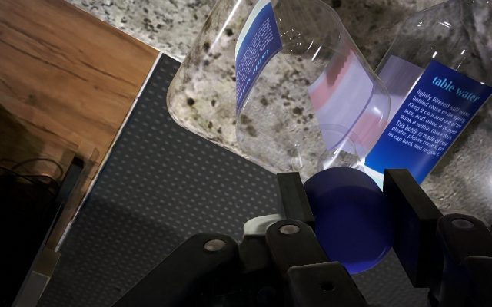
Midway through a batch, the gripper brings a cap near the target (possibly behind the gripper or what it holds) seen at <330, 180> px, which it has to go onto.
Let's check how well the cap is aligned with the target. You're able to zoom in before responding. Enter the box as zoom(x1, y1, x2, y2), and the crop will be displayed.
zoom(260, 100, 420, 260)
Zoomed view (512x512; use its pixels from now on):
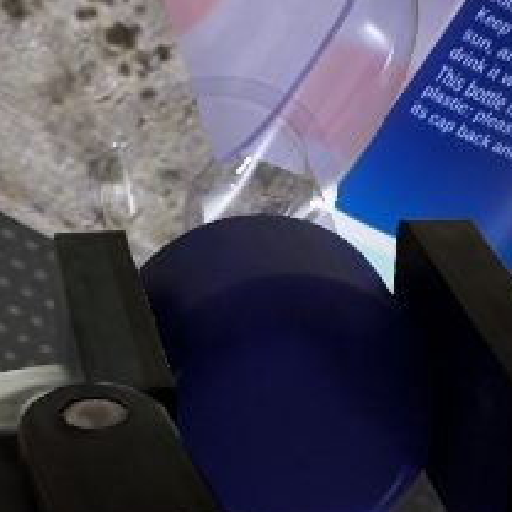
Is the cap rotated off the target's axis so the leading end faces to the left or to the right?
left
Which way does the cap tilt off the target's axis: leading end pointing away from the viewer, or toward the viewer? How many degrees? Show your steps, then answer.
Leading end at [250, 348]
20 mm back along its center line: [291, 436]
If it were straight, that would be at [289, 475]
The difference has a component of 32.8 px toward the viewer
At about 7.7 px/mm, that's 32.8 / 7.7 = 4.3 mm
Its rear end leans asin(4.3 / 20) = 12° that way, so its leading end points away from the viewer
Final answer: away, 12 degrees
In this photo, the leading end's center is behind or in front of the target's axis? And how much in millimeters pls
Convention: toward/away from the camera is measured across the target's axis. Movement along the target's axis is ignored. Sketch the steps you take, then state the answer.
Leading end at [250, 348], target at [226, 258]
Gap along the axis ≈ 13.4 mm
Pushed straight on, it lands at [229, 276]
Its miss has a component of 18.3 px away from the viewer
Scale that way ≈ 7.02 px/mm
Offset = 18.3 / 7.02 = 2.6 mm
Final answer: behind, 2.6 mm
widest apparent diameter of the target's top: 223 px
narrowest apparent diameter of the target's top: 178 px
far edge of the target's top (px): [252, 342]
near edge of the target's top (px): [199, 168]
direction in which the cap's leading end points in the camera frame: [-0.02, -0.32, 0.95]
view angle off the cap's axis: 27 degrees
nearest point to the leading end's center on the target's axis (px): [248, 329]
